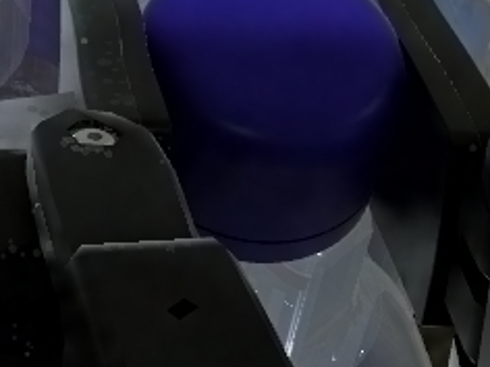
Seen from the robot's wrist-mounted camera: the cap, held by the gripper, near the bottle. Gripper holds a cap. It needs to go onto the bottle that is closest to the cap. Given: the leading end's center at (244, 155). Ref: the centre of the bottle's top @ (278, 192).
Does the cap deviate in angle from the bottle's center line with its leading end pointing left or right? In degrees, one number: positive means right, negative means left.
-1.2
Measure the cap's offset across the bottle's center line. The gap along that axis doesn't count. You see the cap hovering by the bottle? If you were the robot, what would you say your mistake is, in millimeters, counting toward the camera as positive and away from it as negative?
+5.3 mm
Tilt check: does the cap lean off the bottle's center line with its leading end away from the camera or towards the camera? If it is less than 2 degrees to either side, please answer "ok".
ok
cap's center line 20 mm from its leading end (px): (274, 38)
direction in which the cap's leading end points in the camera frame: [-0.06, 0.74, 0.67]
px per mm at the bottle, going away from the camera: 6.4
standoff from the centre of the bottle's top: 1.14 cm
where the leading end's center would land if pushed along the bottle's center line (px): (231, 215)
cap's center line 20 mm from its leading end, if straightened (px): (271, 34)
